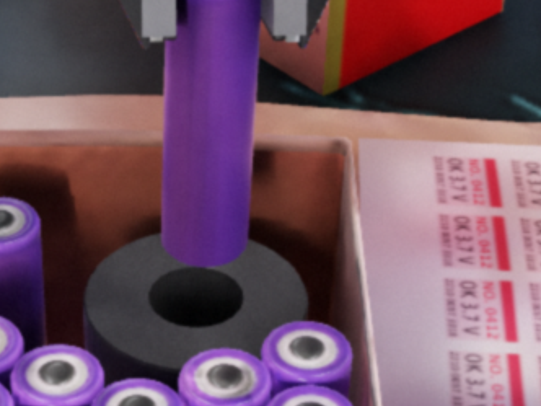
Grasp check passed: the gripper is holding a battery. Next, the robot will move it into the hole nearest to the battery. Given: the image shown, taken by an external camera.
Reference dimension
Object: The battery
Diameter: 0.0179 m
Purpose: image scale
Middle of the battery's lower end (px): (204, 243)
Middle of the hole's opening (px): (196, 296)
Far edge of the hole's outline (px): (196, 266)
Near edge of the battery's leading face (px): (203, 269)
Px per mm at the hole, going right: 4.6
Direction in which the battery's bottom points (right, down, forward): [-0.06, 0.78, 0.63]
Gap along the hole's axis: 18.2 mm
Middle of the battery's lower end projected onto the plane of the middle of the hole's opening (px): (202, 310)
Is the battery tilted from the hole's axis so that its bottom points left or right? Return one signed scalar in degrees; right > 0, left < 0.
-1
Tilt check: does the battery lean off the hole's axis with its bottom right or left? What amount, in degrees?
1° left
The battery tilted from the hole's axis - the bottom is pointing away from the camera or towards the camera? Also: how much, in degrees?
1° towards
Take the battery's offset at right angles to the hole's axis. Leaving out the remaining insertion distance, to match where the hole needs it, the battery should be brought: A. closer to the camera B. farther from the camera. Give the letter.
B
